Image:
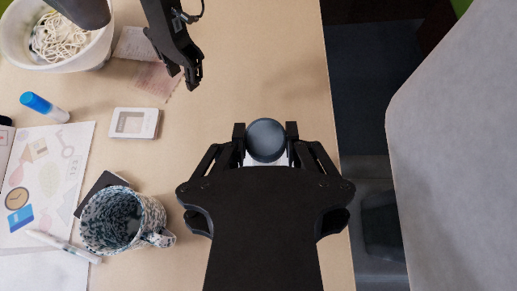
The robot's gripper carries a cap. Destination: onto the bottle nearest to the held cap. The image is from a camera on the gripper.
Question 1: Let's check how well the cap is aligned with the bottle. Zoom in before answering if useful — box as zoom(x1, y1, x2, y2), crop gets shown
zoom(220, 120, 320, 220)
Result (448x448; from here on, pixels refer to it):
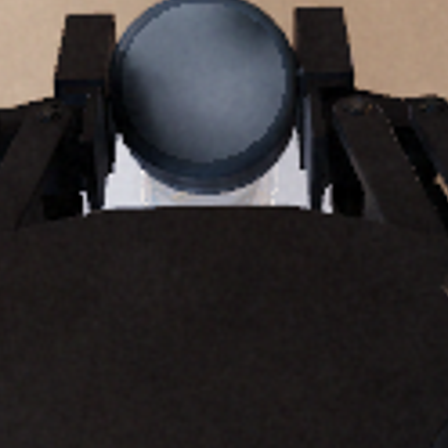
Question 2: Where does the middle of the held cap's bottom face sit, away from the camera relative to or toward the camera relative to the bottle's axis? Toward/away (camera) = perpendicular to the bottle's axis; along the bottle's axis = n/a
Toward
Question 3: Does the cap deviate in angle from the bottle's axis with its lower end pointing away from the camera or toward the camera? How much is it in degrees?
6 deg away
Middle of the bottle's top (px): (203, 159)
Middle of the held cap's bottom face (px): (206, 105)
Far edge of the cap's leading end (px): (195, 19)
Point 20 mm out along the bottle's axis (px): (199, 132)
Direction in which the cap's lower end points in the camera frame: [0.07, 0.21, 0.98]
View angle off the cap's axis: 13 deg
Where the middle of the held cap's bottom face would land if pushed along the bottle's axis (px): (216, 192)
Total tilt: 6 deg
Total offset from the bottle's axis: 8 mm
